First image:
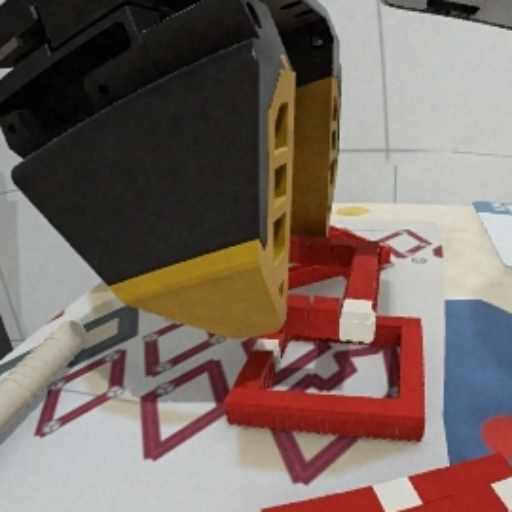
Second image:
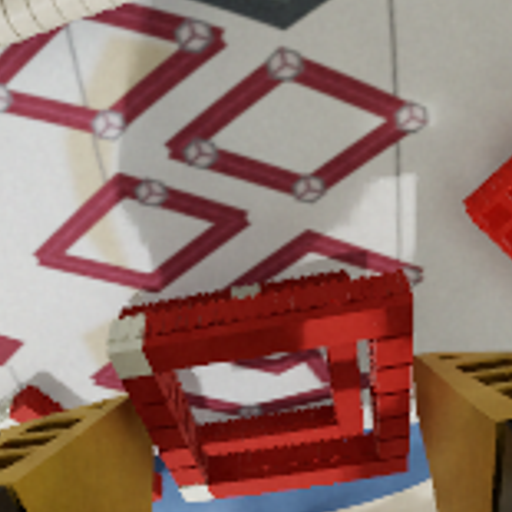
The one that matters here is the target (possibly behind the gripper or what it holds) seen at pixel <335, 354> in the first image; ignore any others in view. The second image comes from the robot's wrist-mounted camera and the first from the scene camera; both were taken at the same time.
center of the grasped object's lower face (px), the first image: (284, 287)
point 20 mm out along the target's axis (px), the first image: (334, 294)
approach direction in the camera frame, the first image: [0.10, 0.85, 0.52]
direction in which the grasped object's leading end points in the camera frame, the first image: [0.04, 0.84, 0.54]
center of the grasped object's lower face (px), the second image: (276, 393)
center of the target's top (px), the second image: (252, 389)
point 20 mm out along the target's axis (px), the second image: (254, 451)
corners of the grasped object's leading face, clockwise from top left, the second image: (105, 313), (406, 268), (403, 450), (186, 477)
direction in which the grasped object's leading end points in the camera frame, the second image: [-0.05, -0.71, 0.71]
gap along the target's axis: 18 mm
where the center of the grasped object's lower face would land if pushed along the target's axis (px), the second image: (272, 337)
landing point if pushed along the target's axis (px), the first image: (288, 338)

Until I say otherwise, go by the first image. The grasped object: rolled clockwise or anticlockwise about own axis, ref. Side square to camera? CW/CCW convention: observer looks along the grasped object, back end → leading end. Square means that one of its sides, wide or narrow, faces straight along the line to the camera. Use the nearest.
clockwise

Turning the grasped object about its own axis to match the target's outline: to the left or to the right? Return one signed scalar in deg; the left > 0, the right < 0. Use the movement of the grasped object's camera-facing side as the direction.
-1

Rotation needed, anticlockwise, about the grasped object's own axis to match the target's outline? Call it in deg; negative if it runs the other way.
+1

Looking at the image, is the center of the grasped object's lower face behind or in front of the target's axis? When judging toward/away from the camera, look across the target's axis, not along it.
behind

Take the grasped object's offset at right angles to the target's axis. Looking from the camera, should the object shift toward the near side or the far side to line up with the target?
Near side

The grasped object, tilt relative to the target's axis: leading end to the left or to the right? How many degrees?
left, 3 degrees

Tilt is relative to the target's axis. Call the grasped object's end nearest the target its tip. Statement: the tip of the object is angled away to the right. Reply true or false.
false

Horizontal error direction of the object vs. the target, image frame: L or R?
L

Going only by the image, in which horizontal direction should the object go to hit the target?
Rightward

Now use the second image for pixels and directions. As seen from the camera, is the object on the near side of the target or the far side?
near

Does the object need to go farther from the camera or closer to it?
Farther from the camera, by 18 mm.

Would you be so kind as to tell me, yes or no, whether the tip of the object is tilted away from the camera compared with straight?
No
